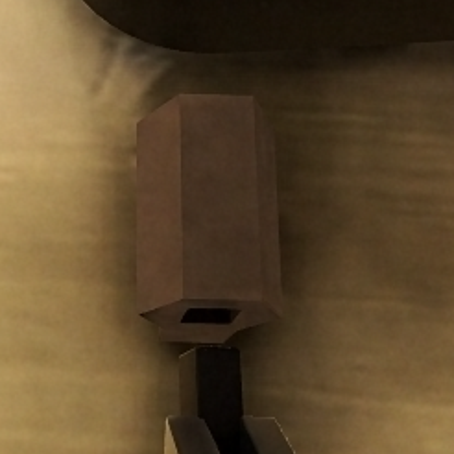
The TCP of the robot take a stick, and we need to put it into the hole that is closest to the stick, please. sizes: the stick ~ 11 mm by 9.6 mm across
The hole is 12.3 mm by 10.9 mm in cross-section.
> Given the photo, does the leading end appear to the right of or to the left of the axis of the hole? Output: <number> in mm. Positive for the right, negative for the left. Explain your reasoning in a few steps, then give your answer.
Leading end at (208, 351), hole at (209, 316)
Gap along the axis ≈ 7.3 mm
Pushed straight in, it lands at (207, 316)
Its miss has a component of 2.5 px to the left
Scale that way ≈ 4.91 px/mm
Offset = 2.5 / 4.91 = 0.5 mm
So: -0.5

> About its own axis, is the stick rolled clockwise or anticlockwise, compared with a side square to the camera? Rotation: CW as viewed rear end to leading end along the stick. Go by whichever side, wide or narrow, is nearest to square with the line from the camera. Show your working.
Across its leading end, its midline runs from (186, 349) to (230, 352)
Square to the camera, that would run from (184, 351) to (232, 350)
So it's rolled about 23° clockwise
So: clockwise

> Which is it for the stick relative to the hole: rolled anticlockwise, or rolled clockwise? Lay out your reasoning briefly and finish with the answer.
Across its leading end, its midline runs from (186, 349) to (230, 352)
Matched to the hole, that would run from (184, 351) to (231, 351)
So it's rolled about 13° clockwise
So: clockwise

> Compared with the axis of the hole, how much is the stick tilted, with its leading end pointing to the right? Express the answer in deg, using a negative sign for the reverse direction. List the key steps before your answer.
Leading end at (208, 351)
10 mm back along its center line: (210, 399)
If it were straight, that would be at (209, 399)
The difference has a component of 1.0 px to the right
At about 5.04 px/mm, that's 1.0 / 5.04 = 0.2 mm
Its rear end leans asin(0.2 / 10) = 1° that way, so its leading end points to the left
So: -1

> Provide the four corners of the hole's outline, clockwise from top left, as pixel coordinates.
(188, 308), (242, 309), (230, 324), (179, 323)

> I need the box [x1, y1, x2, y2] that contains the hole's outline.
[179, 308, 242, 324]

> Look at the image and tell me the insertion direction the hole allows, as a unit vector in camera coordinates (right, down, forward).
[0.02, -0.97, 0.25]

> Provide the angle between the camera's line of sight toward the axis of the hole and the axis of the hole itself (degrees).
75

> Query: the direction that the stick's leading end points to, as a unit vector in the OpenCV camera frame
[0.00, -0.97, 0.25]
